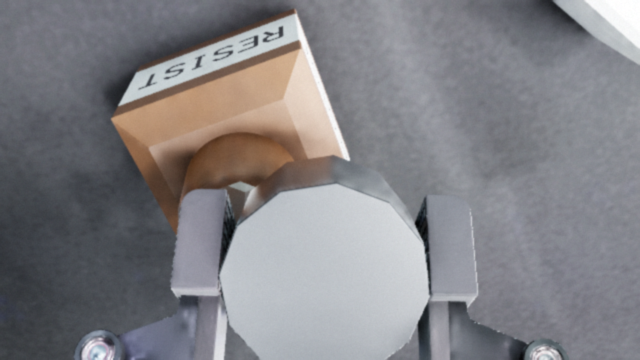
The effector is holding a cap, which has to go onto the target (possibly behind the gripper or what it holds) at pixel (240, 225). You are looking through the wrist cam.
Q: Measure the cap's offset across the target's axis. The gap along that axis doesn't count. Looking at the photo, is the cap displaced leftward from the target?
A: No

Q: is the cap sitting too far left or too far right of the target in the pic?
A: too far right

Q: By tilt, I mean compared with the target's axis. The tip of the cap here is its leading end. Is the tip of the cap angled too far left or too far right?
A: Too far right

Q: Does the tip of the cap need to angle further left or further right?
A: Further left

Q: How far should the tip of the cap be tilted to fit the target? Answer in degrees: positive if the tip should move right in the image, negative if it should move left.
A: -4°

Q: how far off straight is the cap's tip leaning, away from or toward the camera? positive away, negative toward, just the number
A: +15°

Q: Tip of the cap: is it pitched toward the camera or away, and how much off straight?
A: Away, 15°

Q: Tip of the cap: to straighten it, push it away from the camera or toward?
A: Toward
